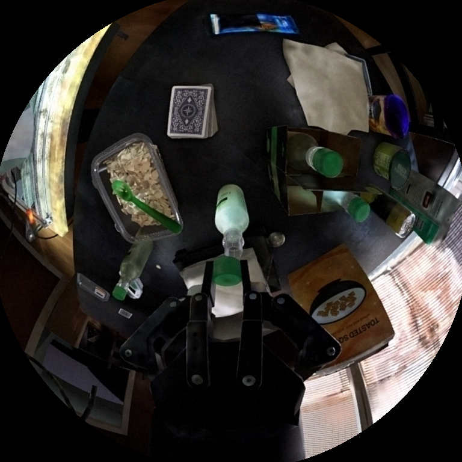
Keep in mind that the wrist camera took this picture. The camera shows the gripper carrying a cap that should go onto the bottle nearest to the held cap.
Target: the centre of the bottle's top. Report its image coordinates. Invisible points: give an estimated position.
(233, 252)
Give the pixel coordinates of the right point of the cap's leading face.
(240, 262)
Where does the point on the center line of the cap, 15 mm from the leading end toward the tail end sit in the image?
(227, 277)
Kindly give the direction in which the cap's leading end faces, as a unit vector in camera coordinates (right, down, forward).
[-0.03, -0.71, 0.71]
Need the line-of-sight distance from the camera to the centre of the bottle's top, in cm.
18.0 cm
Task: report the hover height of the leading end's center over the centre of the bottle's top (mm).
27.7 mm
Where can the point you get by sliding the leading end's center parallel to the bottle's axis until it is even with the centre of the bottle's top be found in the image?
(226, 243)
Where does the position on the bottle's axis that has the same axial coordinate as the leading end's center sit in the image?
(234, 272)
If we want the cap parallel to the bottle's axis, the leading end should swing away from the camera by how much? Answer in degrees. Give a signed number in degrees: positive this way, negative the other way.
10
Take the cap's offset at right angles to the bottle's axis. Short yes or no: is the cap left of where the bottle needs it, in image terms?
Yes
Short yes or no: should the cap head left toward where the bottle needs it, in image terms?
No
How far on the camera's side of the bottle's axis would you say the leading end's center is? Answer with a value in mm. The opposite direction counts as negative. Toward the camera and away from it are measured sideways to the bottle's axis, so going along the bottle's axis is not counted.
12.9
